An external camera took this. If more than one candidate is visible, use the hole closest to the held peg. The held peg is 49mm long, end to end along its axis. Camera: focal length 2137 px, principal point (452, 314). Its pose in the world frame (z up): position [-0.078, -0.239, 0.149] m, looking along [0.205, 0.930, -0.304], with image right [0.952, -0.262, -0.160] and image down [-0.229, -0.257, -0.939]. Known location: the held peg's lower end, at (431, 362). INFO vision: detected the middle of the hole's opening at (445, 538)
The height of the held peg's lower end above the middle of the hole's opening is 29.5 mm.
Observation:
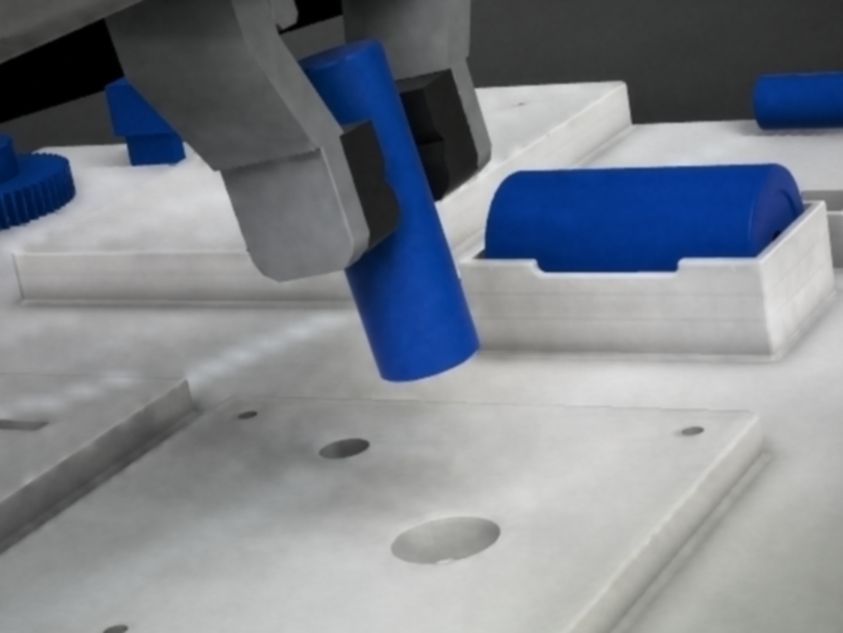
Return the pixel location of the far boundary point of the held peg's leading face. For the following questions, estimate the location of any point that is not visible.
(428, 348)

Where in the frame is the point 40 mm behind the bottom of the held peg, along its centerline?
(348, 114)

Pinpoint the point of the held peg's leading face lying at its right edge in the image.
(481, 345)

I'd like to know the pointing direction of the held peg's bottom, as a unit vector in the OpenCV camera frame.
[0.30, 0.92, 0.25]

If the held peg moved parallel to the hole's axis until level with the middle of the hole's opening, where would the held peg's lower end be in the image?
(461, 538)

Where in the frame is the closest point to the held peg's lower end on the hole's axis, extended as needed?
(414, 362)

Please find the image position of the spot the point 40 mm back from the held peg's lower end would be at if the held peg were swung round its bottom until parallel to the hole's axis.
(386, 107)

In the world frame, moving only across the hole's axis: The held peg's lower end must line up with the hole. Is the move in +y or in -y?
+y

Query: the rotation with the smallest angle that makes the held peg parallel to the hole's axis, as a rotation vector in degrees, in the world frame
[5, 7, 0]

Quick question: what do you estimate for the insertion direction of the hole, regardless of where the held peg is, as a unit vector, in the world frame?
[0.00, 0.00, -1.00]

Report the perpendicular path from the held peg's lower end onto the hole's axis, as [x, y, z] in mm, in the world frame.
[-2.3, 1.5, 0.0]

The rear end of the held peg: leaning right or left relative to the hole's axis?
left

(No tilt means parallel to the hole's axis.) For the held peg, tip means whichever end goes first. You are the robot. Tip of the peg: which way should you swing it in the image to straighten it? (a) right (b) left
b

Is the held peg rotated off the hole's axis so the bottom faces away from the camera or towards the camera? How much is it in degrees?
towards, 3 degrees
